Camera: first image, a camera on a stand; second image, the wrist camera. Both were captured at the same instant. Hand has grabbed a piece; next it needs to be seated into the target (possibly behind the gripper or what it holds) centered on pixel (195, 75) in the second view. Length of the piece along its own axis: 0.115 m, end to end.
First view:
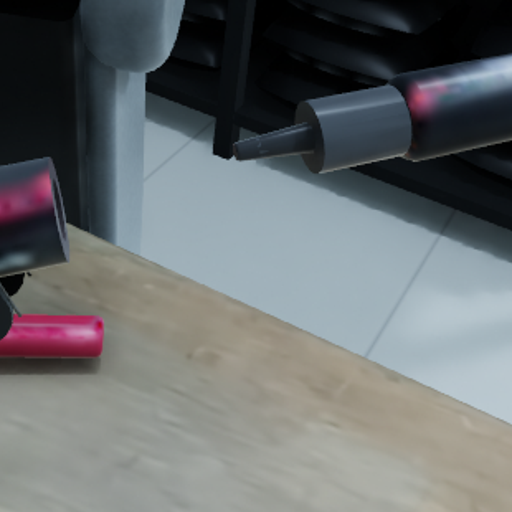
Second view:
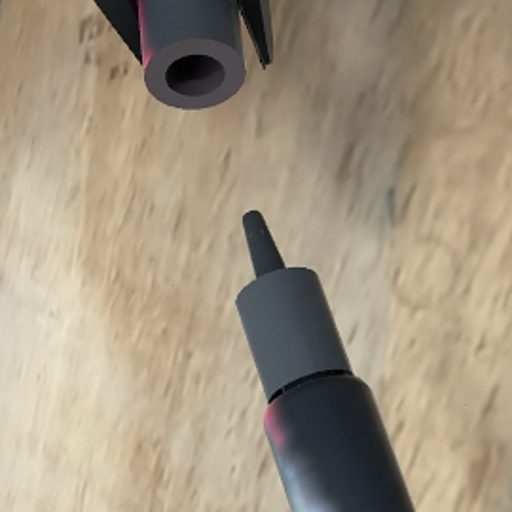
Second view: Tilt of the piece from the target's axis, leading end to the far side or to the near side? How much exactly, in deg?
Far side, 1 degree
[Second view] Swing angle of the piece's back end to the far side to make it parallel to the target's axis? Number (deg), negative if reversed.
1
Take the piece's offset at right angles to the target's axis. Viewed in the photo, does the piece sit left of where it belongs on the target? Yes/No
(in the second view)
No
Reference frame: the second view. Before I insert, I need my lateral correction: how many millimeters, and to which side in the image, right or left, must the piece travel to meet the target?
5.9 mm, left
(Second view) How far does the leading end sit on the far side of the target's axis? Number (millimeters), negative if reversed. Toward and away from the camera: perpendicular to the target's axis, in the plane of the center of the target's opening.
-3.6
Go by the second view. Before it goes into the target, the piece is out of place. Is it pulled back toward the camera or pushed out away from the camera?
Pulled back
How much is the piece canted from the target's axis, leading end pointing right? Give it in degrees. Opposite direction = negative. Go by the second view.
-11
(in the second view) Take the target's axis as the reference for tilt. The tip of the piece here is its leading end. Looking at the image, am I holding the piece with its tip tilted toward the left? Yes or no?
Yes
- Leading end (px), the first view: [235, 152]
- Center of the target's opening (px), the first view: [59, 209]
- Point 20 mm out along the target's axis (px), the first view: [197, 182]
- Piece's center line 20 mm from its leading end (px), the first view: [352, 128]
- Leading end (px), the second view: [250, 215]
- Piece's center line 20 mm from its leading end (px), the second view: [294, 341]
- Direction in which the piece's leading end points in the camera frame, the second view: [-0.28, -0.91, 0.31]
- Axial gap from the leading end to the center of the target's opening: 26.8 mm
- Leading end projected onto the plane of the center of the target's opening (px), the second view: [233, 54]
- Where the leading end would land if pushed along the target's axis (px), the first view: [58, 186]
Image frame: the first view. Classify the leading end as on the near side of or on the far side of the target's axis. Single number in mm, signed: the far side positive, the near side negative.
6.1
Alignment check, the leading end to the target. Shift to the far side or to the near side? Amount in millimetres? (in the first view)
Near side, 6.1 mm
